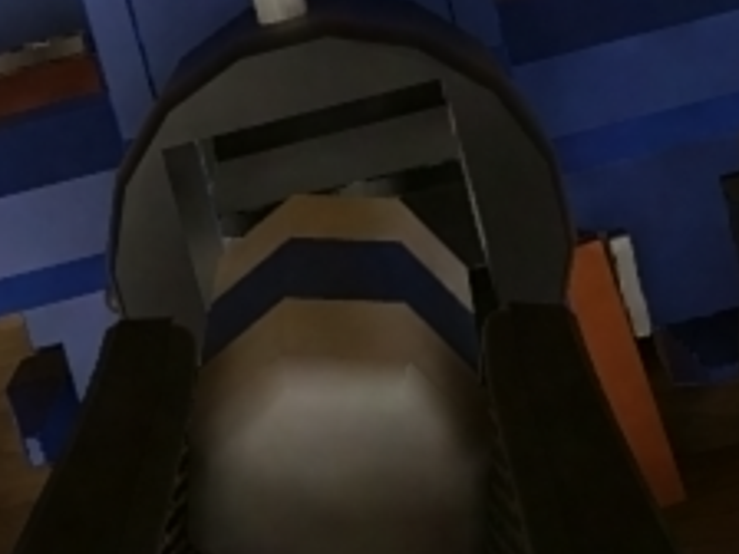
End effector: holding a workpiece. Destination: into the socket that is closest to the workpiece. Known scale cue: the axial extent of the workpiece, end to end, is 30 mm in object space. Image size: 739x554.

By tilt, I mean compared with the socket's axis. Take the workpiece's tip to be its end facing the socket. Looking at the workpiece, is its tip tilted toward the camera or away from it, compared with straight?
toward
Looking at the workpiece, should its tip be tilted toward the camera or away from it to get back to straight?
away
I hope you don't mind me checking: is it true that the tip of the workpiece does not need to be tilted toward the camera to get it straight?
Yes
